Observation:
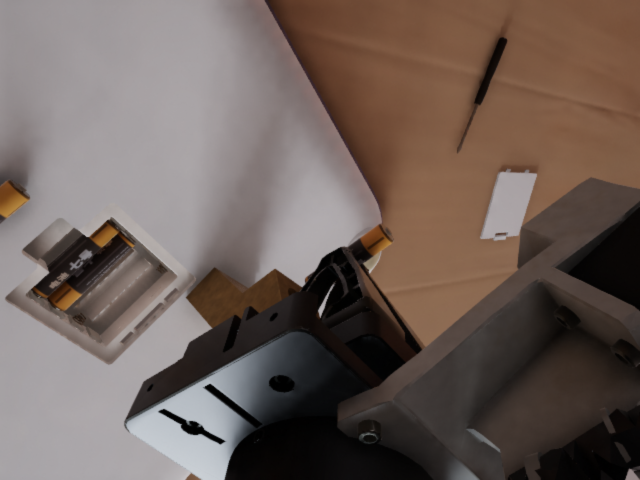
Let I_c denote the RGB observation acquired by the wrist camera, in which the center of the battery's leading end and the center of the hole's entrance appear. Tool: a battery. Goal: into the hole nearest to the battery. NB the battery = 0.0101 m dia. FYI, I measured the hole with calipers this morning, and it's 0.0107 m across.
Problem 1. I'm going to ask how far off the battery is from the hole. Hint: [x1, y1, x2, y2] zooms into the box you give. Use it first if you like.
[260, 200, 400, 340]
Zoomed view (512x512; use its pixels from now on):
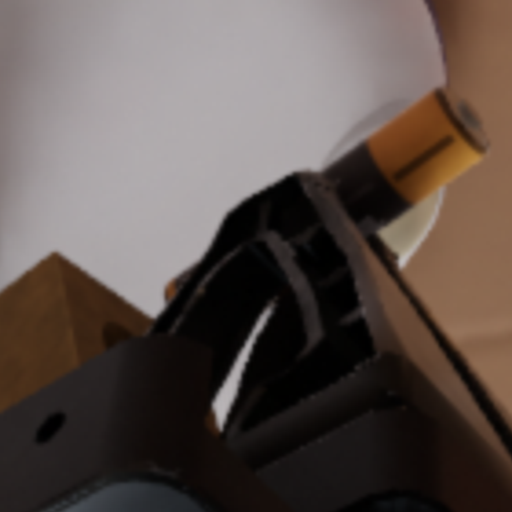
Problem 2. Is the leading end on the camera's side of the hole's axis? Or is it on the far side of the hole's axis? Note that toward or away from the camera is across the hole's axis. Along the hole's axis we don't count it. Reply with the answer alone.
Far side
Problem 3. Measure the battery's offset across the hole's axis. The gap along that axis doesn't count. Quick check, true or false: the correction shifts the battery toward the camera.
True
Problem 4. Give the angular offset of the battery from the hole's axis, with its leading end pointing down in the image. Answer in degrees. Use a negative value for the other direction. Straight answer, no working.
0
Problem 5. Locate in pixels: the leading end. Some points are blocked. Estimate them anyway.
(187, 318)
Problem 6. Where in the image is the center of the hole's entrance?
(130, 357)
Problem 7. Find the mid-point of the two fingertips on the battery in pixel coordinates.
(307, 235)
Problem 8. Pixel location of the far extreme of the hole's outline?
(144, 347)
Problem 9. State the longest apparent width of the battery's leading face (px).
81
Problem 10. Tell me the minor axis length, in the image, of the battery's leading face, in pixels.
29
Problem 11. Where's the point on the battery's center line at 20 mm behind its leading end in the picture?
(310, 229)
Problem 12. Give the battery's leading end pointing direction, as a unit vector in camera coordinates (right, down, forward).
[-0.76, 0.57, 0.30]
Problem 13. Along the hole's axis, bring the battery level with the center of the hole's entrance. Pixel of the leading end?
(139, 353)
